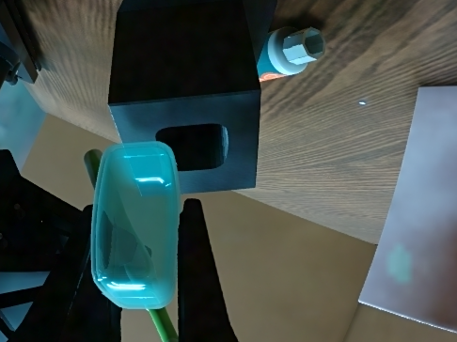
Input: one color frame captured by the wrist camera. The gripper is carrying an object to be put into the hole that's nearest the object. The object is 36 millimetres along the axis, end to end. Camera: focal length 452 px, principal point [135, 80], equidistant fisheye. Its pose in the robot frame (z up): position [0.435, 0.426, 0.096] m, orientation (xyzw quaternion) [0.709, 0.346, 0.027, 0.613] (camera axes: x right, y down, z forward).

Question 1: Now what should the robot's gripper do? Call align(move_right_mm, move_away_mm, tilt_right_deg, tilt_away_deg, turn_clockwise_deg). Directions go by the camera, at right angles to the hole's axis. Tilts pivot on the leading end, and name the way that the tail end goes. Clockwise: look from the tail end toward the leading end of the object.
align(13.4, 11.4, 1, 1, 0)
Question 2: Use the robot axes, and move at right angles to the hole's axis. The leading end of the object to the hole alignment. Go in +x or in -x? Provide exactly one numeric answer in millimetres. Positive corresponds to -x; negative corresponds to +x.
-17.5
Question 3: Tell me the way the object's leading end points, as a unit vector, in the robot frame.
[0.02, -0.55, -0.83]
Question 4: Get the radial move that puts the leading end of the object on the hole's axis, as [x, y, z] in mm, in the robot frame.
[17.5, 1.1, -0.7]
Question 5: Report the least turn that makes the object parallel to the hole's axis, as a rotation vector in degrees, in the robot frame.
[0, 1, -1]
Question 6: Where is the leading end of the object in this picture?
[143, 161]
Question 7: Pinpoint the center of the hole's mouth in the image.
[193, 149]
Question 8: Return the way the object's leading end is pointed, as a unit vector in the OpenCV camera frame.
[0.05, -0.72, 0.69]
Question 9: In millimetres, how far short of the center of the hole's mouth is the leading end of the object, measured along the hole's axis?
11.0 mm
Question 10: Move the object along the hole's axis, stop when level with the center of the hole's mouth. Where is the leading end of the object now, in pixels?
[144, 126]
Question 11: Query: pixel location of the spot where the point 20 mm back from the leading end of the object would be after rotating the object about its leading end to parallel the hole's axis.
[141, 235]
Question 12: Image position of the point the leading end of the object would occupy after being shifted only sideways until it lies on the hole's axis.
[194, 183]
